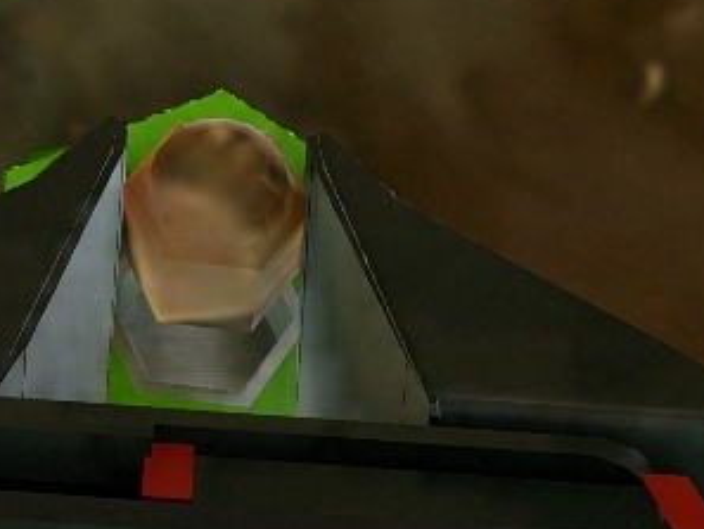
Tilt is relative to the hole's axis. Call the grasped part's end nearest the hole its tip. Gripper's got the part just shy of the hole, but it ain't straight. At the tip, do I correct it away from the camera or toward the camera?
Away
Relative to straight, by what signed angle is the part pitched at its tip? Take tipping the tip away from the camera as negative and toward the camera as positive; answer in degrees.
+8.1°
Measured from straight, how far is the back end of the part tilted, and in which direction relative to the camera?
8.1°, away from the camera
